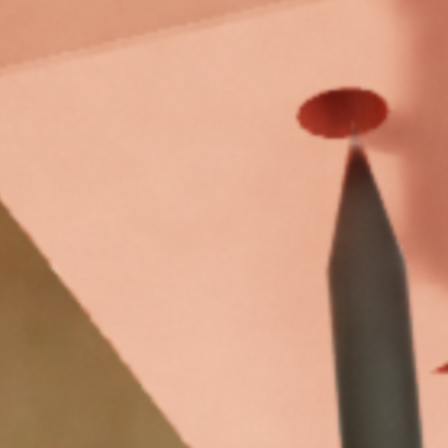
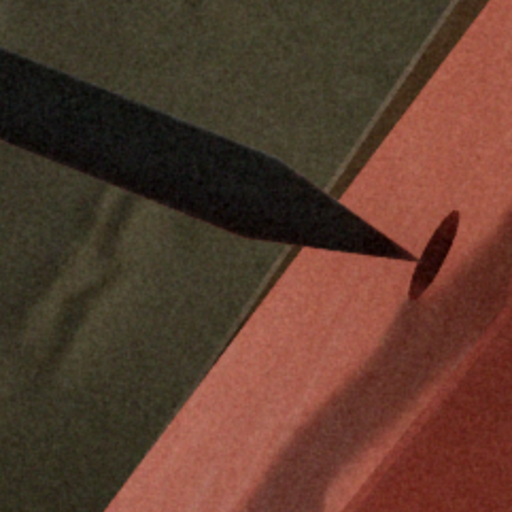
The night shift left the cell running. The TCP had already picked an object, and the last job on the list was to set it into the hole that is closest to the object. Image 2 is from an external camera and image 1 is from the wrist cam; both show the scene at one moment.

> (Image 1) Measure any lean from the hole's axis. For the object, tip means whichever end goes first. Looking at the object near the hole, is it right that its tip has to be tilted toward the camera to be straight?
No
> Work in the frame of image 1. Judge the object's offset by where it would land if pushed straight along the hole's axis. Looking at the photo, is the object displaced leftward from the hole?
No
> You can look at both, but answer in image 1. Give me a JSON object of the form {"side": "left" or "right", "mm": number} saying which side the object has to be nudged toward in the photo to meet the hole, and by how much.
{"side": "left", "mm": 0.7}
